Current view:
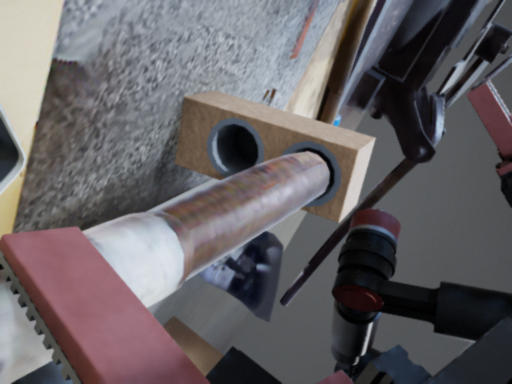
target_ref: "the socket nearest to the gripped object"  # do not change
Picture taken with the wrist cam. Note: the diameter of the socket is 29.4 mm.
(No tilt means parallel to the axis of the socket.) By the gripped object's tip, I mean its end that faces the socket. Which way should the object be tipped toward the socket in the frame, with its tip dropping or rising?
rising
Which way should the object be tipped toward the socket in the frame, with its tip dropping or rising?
rising
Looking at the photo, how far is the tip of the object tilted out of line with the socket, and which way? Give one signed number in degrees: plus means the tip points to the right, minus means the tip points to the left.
2.2°
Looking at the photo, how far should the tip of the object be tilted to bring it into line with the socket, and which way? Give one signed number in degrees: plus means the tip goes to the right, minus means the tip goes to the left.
-2.2°
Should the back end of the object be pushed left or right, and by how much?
Right, 2.2°
